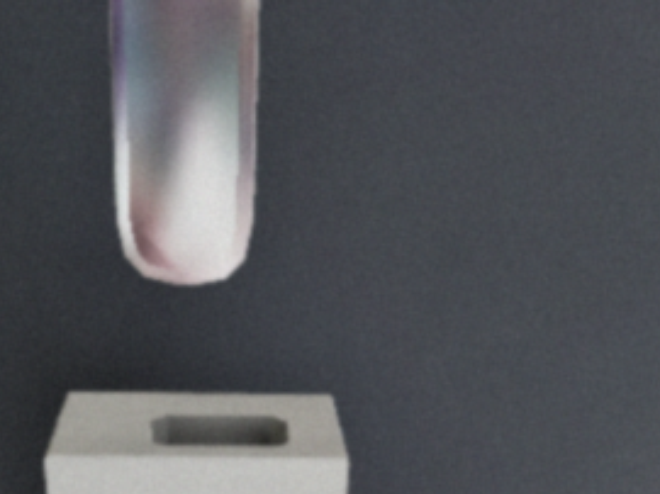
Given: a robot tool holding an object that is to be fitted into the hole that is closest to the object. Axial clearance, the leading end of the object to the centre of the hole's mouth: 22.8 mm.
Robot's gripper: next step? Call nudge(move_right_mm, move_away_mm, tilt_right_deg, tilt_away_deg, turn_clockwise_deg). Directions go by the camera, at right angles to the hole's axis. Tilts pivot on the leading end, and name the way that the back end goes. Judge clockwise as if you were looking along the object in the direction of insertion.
nudge(4.8, 3.2, 0, -1, -3)
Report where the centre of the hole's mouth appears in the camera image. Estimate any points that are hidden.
[219, 430]
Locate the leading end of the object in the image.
[186, 279]
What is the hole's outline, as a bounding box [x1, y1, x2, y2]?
[149, 415, 289, 446]
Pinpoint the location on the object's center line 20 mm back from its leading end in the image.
[185, 118]
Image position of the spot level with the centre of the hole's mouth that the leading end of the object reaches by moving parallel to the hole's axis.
[187, 437]
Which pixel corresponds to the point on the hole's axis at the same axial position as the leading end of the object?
[220, 274]
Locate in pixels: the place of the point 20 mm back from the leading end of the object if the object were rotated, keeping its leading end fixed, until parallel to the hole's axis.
[184, 118]
